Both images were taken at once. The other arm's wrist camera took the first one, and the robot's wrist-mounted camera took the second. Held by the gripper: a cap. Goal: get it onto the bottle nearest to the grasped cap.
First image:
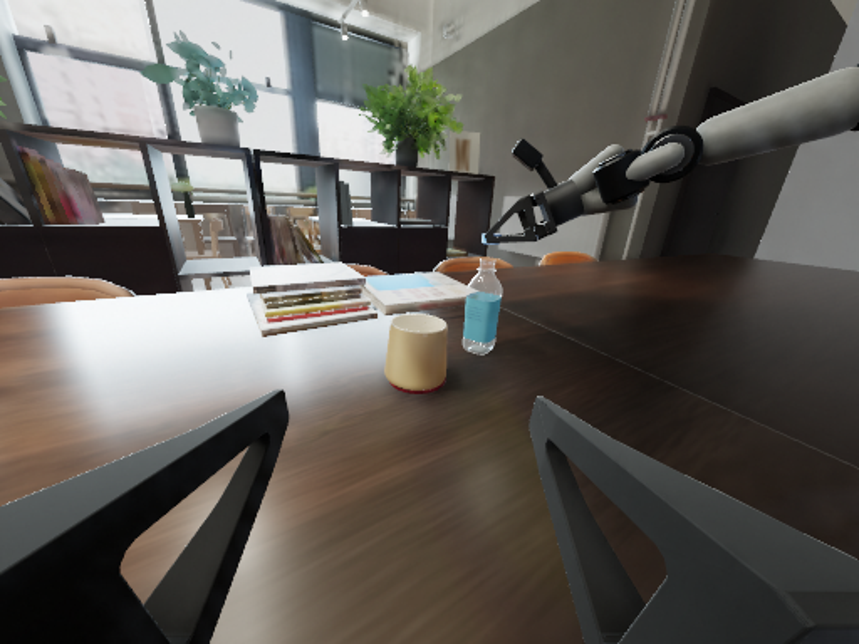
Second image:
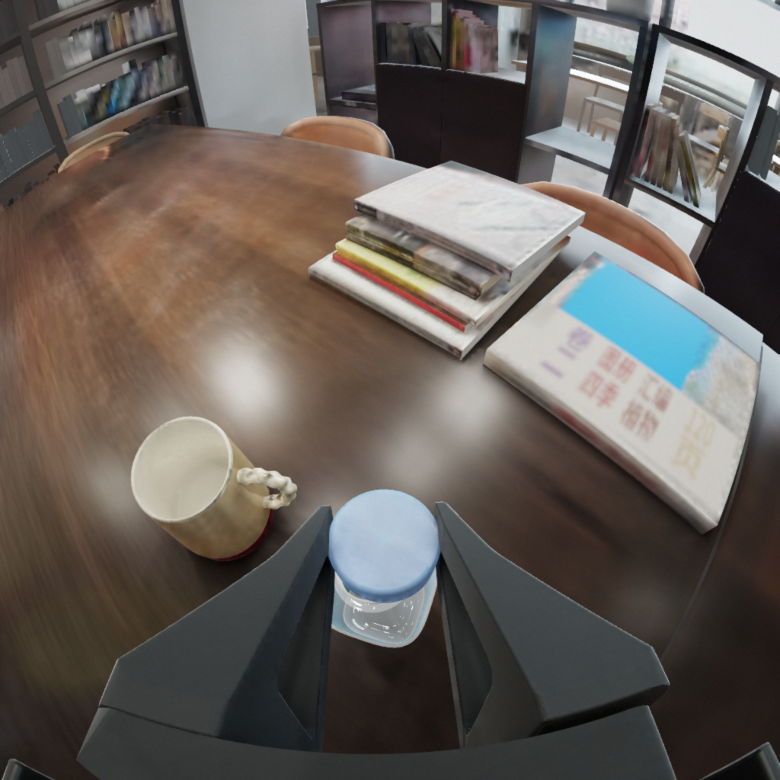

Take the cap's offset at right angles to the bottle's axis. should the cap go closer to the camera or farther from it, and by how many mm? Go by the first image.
closer to the camera, 6.4 mm

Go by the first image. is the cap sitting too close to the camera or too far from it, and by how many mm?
too far from the camera, 6.4 mm

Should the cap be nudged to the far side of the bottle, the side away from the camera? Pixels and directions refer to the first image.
No

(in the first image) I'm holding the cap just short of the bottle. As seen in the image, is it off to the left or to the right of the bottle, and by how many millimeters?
To the right, 2.1 mm

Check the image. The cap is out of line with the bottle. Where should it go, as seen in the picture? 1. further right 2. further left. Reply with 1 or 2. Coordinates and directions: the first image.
2
